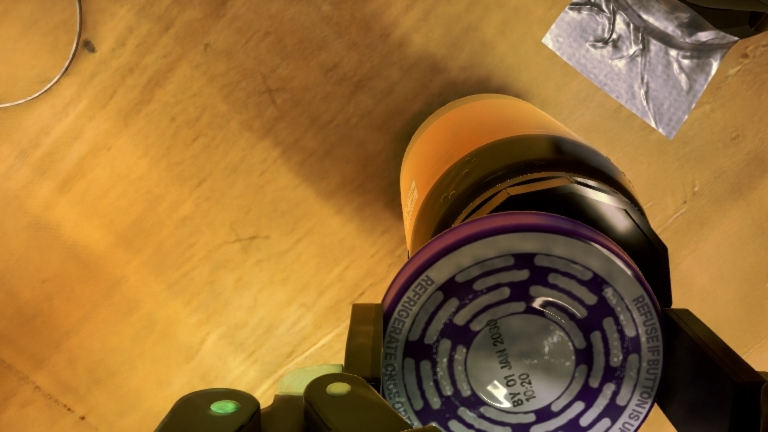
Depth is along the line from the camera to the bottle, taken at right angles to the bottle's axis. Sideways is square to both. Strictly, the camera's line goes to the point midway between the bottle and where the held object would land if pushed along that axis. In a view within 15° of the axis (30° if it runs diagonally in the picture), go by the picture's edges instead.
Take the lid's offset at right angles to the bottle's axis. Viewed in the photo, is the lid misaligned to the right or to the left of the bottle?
Left
